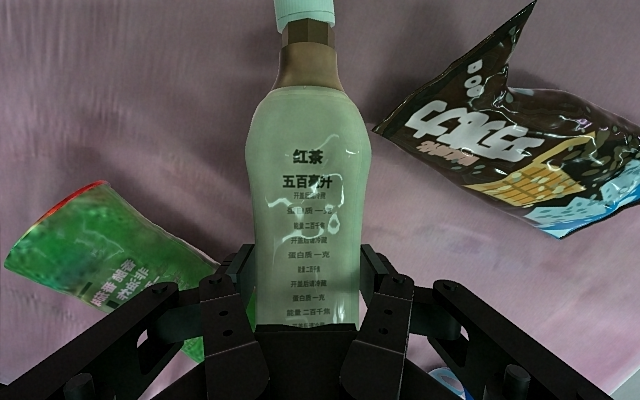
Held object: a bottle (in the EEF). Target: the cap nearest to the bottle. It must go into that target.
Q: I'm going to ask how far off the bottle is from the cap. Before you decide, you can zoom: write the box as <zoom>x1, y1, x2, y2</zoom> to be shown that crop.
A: <zoom>230, 0, 480, 250</zoom>
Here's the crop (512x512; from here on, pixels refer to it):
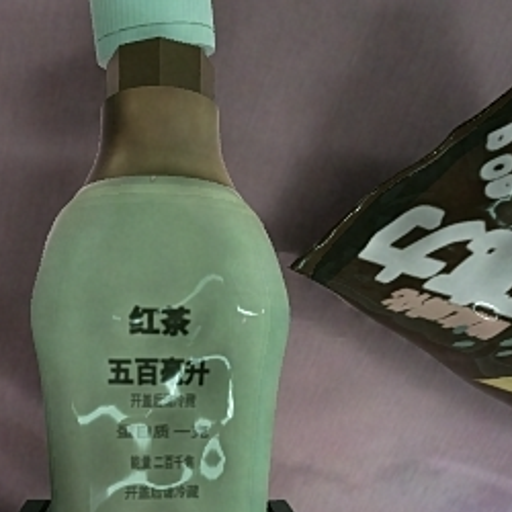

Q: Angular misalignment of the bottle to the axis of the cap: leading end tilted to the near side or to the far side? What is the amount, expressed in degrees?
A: 16° to the far side

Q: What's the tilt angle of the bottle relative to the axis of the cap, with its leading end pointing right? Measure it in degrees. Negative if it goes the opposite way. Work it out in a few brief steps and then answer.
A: Leading end at (160,66)
50 mm back along its center line: (159,278)
If it were straight, that would be at (183,276)
The difference has a component of 23.2 px left
At about 3.83 px/mm, that's 23.2 / 3.83 = 6.1 mm
Its tail end leans asin(6.1 / 50) = 7° that way, so its leading end points right
=> 7

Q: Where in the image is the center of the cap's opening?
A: (156,58)

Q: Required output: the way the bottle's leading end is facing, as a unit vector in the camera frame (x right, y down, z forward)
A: [0.01, -0.99, -0.11]

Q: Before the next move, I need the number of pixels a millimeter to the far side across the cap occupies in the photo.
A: 0.8

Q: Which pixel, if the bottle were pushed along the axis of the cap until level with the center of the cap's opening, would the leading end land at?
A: (158,43)
